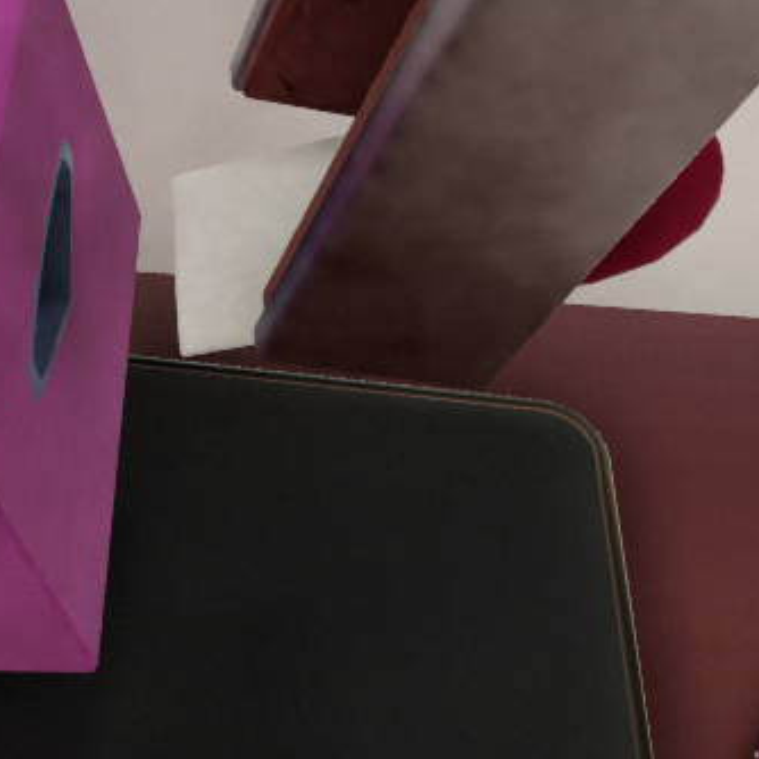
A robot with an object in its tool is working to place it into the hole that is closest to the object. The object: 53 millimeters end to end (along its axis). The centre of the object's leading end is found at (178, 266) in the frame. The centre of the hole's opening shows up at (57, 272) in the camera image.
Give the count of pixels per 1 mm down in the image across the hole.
9.1
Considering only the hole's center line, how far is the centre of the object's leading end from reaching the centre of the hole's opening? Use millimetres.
13 mm
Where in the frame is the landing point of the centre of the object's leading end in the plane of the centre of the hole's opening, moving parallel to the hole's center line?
(58, 275)
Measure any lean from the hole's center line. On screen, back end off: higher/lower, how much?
Higher, 7°
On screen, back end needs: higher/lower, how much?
Lower, 7°
